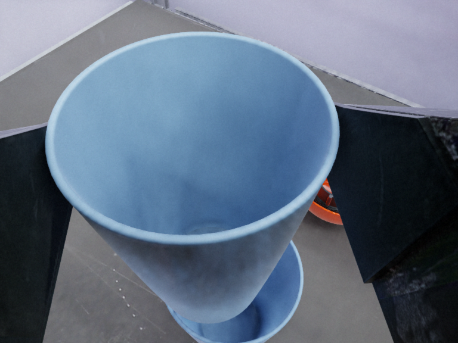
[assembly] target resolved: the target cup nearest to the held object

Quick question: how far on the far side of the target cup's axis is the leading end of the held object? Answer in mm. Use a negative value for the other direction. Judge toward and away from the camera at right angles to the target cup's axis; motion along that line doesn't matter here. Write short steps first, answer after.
Lower end at (210, 270), target cup at (232, 269)
Gap along the axis ≈ 19.5 mm
Pushed straight in, it lands at (211, 282)
Its miss has a component of 13.1 px toward the camera
Scale that way ≈ 1.64 px/mm
Offset = 13.1 / 1.64 = 8.0 mm
Answer: -8.0
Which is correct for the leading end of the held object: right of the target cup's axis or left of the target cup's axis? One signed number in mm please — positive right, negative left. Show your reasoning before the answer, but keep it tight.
Lower end at (210, 270), target cup at (232, 269)
Gap along the axis ≈ 19.5 mm
Pushed straight in, it lands at (211, 282)
Its miss has a component of 20.9 px left
Scale that way ≈ 1.68 px/mm
Offset = 20.9 / 1.68 = 12.4 mm
Answer: -12.4
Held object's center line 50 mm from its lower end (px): (206, 227)
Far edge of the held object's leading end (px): (210, 225)
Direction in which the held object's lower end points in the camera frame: [-0.01, 0.60, 0.80]
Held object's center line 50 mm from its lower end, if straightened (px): (206, 227)
